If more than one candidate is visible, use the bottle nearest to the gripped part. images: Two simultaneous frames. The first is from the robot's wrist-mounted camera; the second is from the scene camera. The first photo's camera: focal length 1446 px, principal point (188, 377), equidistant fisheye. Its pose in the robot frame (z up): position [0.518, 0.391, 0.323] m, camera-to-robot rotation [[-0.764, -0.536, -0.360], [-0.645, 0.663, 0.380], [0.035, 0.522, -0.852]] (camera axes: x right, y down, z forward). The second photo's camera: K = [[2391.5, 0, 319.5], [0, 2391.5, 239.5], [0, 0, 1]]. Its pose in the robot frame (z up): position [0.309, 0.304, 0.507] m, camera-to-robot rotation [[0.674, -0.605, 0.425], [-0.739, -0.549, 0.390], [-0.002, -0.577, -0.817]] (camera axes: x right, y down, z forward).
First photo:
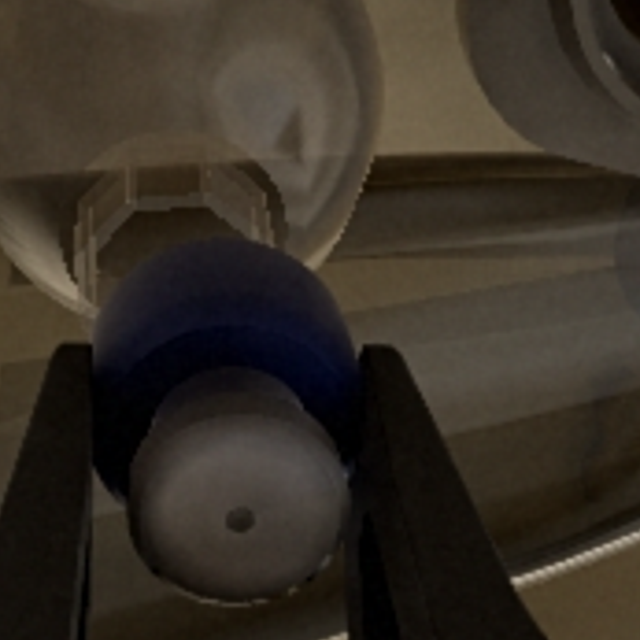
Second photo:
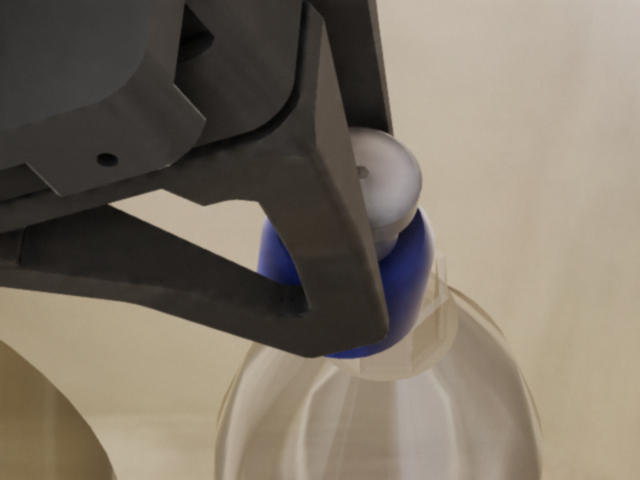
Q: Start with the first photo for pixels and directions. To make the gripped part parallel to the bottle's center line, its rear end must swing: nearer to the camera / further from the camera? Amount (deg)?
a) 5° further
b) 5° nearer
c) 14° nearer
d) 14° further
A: a
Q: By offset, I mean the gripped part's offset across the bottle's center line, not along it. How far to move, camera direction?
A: 7.2 mm toward the camera.
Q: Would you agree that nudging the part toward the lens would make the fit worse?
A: No
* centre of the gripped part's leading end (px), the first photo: (219, 361)
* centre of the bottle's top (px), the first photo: (176, 286)
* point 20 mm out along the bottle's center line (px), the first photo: (183, 393)
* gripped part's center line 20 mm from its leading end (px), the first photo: (232, 460)
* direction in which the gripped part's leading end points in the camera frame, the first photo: [-0.04, -0.44, 0.90]
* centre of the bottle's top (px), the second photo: (384, 278)
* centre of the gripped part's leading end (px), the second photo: (340, 286)
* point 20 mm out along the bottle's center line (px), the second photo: (387, 203)
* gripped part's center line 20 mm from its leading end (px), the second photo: (353, 212)
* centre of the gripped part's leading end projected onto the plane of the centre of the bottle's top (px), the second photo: (339, 298)
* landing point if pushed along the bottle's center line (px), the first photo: (217, 345)
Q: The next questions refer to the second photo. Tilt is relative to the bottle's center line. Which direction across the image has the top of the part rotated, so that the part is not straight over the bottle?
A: Right
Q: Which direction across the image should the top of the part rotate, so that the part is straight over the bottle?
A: Left
